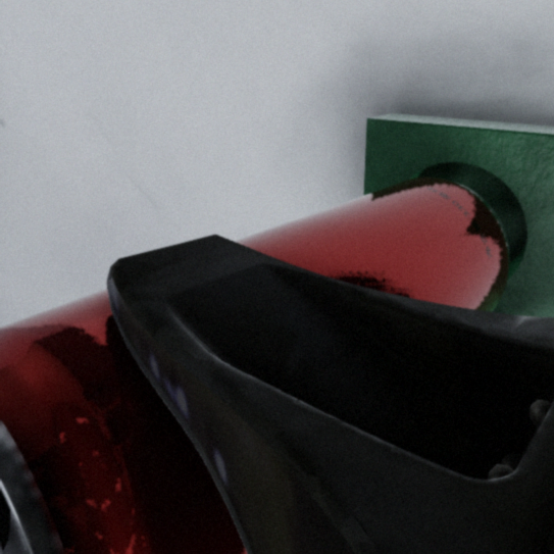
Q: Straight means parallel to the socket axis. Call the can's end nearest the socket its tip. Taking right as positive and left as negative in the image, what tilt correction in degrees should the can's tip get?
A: -12°

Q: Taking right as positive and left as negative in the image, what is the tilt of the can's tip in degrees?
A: 12°

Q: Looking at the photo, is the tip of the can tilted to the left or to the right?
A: To the right.
